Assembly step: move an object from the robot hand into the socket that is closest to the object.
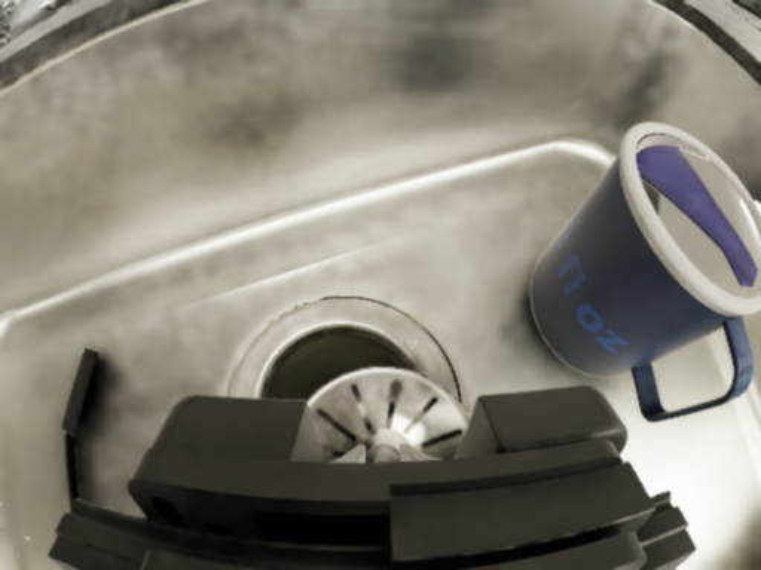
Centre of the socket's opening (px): [341, 406]
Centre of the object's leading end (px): [381, 459]
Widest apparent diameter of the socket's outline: 243 px
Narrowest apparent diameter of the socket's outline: 234 px
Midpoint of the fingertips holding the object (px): [381, 451]
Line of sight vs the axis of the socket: 9°
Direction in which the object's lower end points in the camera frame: [-0.04, 0.36, 0.93]
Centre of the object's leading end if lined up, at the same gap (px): [340, 404]
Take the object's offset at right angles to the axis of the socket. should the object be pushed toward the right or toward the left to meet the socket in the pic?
toward the left
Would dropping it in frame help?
No
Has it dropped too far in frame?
Yes
